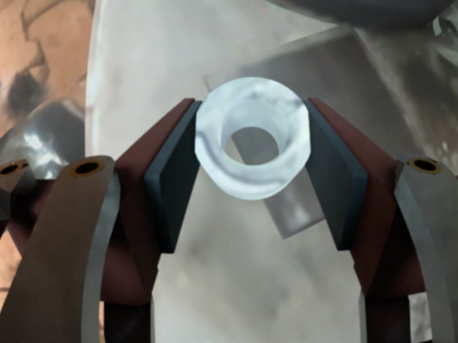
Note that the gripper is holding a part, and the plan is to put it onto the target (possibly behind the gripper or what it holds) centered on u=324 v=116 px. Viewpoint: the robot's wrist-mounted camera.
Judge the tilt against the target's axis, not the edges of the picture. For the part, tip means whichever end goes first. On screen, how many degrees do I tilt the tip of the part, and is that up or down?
4°, up

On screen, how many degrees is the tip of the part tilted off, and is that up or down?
4°, down

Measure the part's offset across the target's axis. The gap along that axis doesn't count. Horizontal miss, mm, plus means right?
-34 mm

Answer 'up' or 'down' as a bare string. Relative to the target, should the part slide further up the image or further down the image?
up

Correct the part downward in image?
No

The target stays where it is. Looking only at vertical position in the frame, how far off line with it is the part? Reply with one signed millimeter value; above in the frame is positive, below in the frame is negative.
-19 mm
